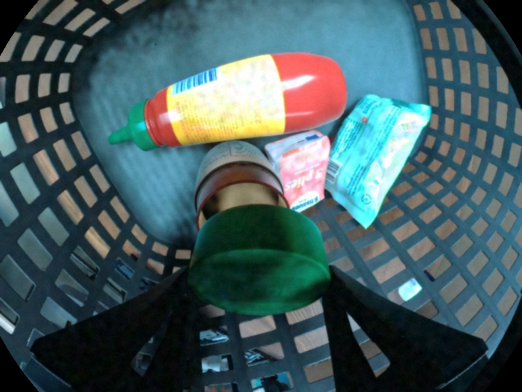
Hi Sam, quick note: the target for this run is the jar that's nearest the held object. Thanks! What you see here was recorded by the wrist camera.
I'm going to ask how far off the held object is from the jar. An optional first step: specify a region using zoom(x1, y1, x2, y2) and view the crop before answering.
zoom(170, 140, 380, 350)
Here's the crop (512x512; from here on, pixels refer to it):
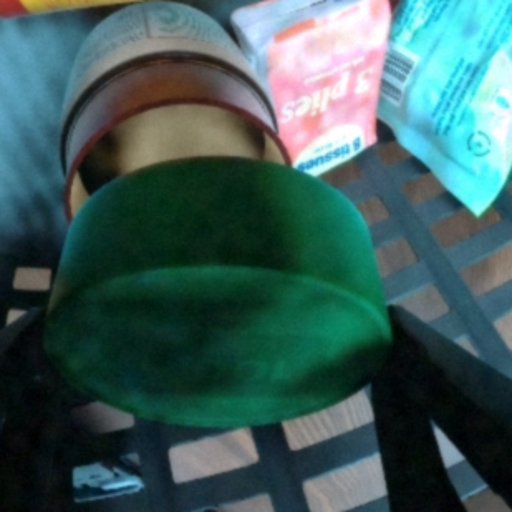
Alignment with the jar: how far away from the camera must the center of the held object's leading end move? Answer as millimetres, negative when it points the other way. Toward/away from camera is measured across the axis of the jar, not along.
-3.2
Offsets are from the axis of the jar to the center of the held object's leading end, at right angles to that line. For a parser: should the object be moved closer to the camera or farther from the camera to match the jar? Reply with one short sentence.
It should be moved closer to the camera.
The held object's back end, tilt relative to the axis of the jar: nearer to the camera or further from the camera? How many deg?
Further, 5.9°
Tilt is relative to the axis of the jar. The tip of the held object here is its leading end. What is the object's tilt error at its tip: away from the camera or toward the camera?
The tip is off by 5.9° toward the camera.
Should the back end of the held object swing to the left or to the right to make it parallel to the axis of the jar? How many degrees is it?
Right, 12.5°
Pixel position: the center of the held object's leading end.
(218, 273)
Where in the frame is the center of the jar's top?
(182, 205)
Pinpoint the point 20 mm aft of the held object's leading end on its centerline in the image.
(217, 353)
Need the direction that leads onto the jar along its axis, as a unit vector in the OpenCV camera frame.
[-0.19, -0.49, 0.85]
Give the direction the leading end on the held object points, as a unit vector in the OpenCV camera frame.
[0.01, -0.60, 0.80]
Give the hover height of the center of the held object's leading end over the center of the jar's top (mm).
22.8 mm
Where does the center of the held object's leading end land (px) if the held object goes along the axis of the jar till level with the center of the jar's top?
(201, 210)
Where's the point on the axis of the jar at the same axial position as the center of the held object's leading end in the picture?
(195, 268)
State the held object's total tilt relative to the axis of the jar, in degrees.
13.8°
